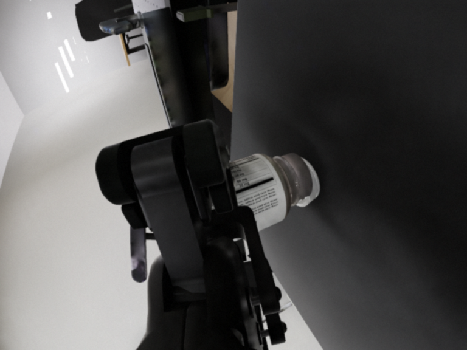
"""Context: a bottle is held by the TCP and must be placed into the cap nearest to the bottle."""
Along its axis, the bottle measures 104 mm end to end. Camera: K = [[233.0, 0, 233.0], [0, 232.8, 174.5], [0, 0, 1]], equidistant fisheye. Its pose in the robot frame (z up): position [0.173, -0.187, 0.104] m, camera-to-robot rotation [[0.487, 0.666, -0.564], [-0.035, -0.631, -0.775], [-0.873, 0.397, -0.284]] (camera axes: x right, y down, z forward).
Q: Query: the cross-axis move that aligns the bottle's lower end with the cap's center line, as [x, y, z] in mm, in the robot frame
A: [-4.5, -17.2, 0.0]
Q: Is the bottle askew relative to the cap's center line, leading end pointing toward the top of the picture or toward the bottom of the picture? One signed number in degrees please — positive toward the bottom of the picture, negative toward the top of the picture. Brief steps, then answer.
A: Leading end at [297, 175]
30 mm back along its center line: [262, 189]
If it were straight, that would be at [263, 193]
The difference has a component of 3.9 px toward the top of the picture
At about 1.45 px/mm, that's 3.9 / 1.45 = 2.7 mm
Its tail end leans asin(2.7 / 30) = 5° that way, so its leading end points toward the bottom of the picture
Answer: +5
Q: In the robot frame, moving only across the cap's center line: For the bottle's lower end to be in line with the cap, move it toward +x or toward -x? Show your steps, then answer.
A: Move toward the bottom of the picture ≈ 3.9 mm, along [0.89, -0.46, 0.00]
Move further from the camera ≈ 17.4 mm, along [-0.46, -0.89, 0.00]
x: 3.9 × 0.89 + 17.4 × -0.46 = -4.5 mm
Answer: -x
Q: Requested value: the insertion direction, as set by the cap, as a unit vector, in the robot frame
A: [0.00, 0.00, -1.00]
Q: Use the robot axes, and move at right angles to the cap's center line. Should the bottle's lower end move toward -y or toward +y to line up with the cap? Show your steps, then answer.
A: Move toward the bottom of the picture ≈ 3.9 mm, along [0.89, -0.46, 0.00]
Move further from the camera ≈ 17.4 mm, along [-0.46, -0.89, 0.00]
y: 3.9 × -0.46 + 17.4 × -0.89 = -17.3 mm
Answer: -y
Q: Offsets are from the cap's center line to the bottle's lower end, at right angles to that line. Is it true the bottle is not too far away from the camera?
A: Yes
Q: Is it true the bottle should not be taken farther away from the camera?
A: No
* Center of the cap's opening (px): [292, 184]
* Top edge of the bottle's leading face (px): [287, 154]
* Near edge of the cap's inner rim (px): [302, 179]
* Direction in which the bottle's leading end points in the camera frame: [0.91, -0.31, 0.28]
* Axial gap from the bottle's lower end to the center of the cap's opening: 2.4 mm
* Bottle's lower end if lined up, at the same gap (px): [290, 185]
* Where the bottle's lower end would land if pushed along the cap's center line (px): [299, 174]
